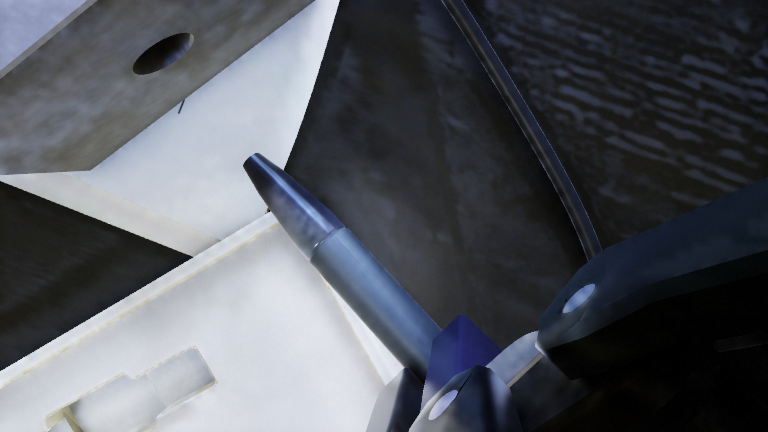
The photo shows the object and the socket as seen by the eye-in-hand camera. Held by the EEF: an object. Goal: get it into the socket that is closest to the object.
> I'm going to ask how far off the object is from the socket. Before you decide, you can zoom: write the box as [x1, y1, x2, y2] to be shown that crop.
[0, 0, 420, 420]
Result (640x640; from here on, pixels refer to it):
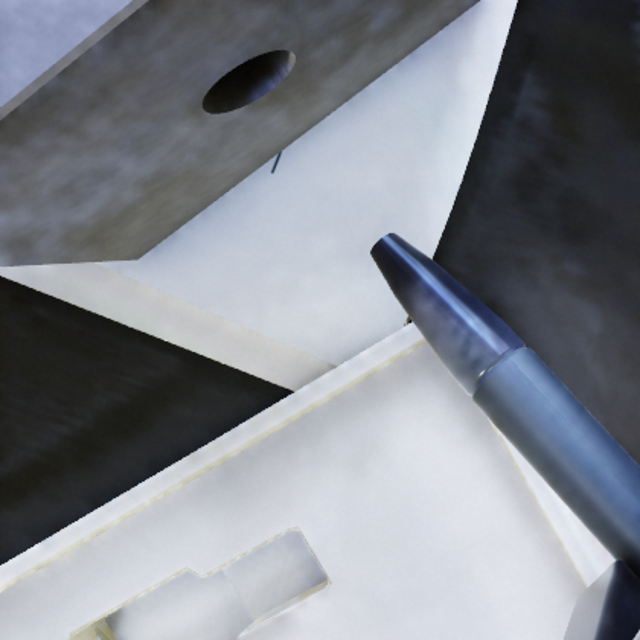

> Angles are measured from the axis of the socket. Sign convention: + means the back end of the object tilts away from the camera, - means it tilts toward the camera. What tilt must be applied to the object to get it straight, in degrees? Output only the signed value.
+12.6

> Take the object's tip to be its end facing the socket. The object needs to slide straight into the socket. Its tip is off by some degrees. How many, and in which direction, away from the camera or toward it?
12.6 degrees, away from the camera.

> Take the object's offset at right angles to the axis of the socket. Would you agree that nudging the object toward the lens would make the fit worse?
No

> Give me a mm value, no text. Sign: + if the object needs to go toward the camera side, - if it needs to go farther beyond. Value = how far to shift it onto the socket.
0.9
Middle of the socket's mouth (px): (249, 82)
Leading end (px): (383, 244)
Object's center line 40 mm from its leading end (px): (606, 488)
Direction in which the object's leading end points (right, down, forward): [-0.67, -0.71, 0.19]
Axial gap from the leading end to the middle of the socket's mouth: 24.9 mm
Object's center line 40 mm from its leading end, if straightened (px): (568, 516)
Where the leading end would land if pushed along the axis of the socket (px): (267, 74)
